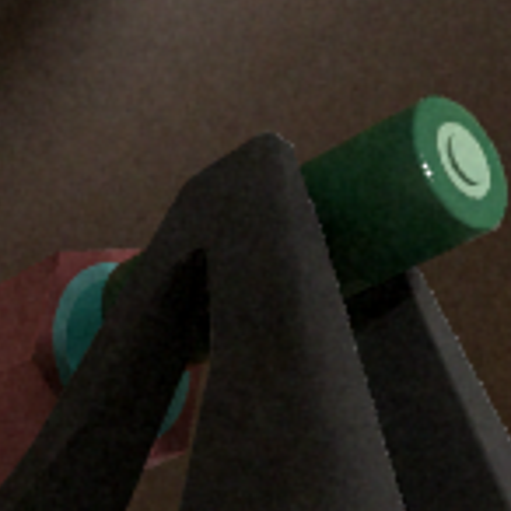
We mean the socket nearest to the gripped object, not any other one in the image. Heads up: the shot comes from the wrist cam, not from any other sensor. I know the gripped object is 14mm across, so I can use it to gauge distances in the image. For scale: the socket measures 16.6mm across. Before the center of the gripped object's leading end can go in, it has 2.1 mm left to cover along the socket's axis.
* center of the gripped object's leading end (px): (144, 320)
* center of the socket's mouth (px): (123, 350)
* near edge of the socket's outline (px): (72, 375)
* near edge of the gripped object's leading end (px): (103, 339)
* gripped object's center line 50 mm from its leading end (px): (469, 157)
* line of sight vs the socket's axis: 42°
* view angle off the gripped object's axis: 44°
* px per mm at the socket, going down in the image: 9.1
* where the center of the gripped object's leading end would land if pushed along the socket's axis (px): (133, 325)
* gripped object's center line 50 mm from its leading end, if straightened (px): (467, 162)
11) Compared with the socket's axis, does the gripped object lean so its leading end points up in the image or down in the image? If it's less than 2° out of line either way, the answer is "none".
none
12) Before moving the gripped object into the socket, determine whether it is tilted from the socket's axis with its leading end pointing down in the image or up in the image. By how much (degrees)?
0°
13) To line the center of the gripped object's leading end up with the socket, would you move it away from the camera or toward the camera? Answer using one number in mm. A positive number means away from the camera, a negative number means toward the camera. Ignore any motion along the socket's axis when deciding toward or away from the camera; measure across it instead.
-2.8
